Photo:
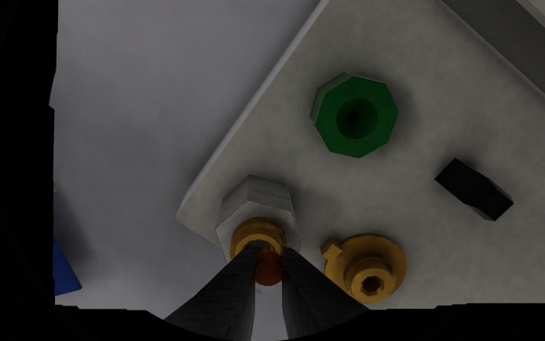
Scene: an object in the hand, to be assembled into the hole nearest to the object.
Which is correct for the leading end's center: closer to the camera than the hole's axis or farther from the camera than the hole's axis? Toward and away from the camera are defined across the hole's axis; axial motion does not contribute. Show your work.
Leading end at [267, 263], hole at [258, 255]
Gap along the axis ≈ 14.5 mm
Pushed straight in, it lands at [267, 243]
Its miss has a component of 12.4 px closer to the camera
Scale that way ≈ 2.17 px/mm
Offset = 12.4 / 2.17 = 5.7 mm
Answer: closer

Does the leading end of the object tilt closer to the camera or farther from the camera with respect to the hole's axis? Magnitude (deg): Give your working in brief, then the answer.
Leading end at [267, 263]
10 mm back along its center line: [268, 278]
If it were straight, that would be at [268, 279]
The difference has a component of 0.5 px closer to the camera
At about 2.49 px/mm, that's 0.5 / 2.49 = 0.2 mm
Its tail end leans asin(0.2 / 10) = 1° that way, so its leading end points farther from the camera
Answer: 1 deg farther

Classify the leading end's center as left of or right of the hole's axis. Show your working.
Leading end at [267, 263], hole at [258, 255]
Gap along the axis ≈ 14.5 mm
Pushed straight in, it lands at [267, 243]
Its miss has a component of 8.6 px right
Scale that way ≈ 2.49 px/mm
Offset = 8.6 / 2.49 = 3.5 mm
Answer: right
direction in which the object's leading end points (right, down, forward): [0.01, -0.35, 0.94]
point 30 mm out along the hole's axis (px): [258, 303]
